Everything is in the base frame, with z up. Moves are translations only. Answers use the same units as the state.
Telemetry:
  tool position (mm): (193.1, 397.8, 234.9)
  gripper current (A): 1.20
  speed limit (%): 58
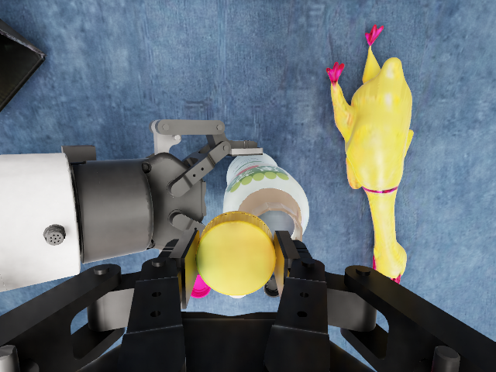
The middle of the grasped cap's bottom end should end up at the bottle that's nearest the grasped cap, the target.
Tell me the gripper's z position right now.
234.9
